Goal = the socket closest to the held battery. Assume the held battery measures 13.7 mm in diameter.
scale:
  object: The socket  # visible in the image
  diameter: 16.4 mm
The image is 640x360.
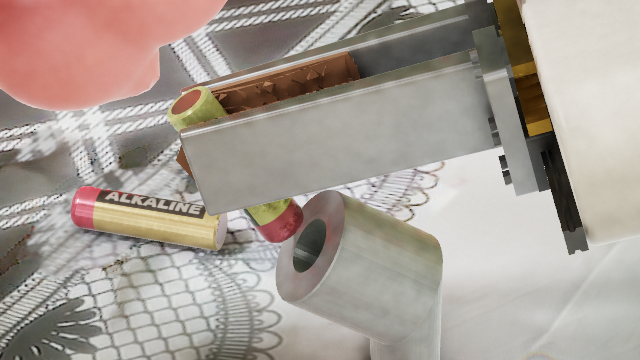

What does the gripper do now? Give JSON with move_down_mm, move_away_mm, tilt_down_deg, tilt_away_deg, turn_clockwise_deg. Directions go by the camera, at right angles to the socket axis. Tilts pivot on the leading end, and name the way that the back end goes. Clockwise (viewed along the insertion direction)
{"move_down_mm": 1.2, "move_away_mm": -1.9, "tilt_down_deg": 24, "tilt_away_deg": 4, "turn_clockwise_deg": 0}
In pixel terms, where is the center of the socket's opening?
(309, 245)
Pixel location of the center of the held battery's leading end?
(288, 231)
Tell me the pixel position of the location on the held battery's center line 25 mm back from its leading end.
(238, 168)
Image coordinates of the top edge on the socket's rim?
(321, 218)
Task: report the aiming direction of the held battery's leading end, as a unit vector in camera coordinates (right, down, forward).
[0.55, 0.71, 0.44]
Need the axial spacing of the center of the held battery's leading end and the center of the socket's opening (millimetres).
7
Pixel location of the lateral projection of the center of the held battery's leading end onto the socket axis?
(289, 236)
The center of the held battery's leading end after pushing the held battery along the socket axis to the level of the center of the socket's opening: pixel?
(308, 240)
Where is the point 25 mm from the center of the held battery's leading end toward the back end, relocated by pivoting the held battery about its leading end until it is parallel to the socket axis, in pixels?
(214, 198)
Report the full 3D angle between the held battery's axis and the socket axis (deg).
25
